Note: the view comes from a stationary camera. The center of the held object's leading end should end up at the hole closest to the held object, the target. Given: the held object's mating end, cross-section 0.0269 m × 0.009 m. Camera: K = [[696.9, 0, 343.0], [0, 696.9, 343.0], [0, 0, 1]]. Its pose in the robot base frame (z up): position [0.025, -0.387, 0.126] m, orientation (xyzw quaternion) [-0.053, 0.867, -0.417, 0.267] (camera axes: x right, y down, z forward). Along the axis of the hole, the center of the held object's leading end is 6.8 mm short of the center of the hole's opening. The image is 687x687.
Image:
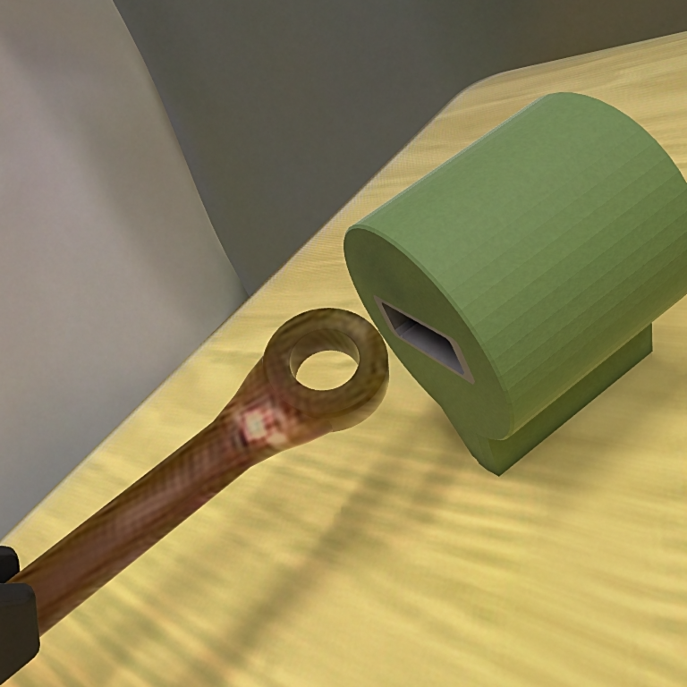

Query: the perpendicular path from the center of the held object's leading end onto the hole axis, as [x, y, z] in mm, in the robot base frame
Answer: [-6.0, 5.2, -3.2]

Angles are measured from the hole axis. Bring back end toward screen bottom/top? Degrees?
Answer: Toward screen top, 2°

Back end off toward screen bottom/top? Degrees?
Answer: Toward screen bottom, 2°

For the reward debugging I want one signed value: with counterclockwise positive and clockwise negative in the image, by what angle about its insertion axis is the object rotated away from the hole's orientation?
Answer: -31°

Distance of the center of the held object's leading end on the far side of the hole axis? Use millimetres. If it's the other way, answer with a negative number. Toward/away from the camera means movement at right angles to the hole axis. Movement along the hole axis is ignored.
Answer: 4.9

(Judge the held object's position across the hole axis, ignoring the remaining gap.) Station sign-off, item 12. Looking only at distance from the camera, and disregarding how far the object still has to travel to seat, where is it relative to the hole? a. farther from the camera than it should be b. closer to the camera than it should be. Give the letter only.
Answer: a

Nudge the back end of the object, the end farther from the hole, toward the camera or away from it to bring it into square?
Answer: Away from it

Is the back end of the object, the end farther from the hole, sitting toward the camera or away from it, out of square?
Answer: Toward the camera

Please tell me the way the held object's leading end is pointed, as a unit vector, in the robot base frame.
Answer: [-0.57, -0.82, -0.02]

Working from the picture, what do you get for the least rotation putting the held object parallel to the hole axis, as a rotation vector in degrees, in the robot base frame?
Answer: [-1, 1, -6]
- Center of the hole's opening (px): [420, 336]
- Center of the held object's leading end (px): [372, 332]
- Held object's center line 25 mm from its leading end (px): [284, 401]
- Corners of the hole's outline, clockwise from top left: [380, 300], [449, 339], [466, 377], [396, 334]
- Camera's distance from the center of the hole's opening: 15.1 cm
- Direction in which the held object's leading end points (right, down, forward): [0.75, -0.59, 0.29]
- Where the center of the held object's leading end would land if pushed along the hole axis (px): [396, 314]
